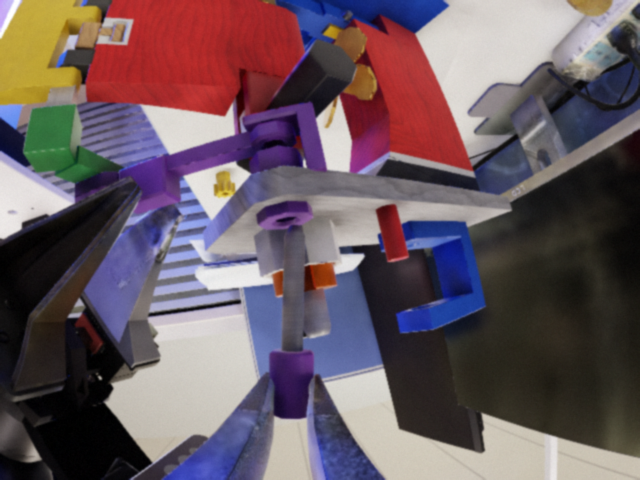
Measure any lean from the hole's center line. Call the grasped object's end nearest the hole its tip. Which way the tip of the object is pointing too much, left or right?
It points too much to the right.
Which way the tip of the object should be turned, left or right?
It should be turned to the left.
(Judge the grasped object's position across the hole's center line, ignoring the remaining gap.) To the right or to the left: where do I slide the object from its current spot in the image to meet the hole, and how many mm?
To the left, 2.8 mm
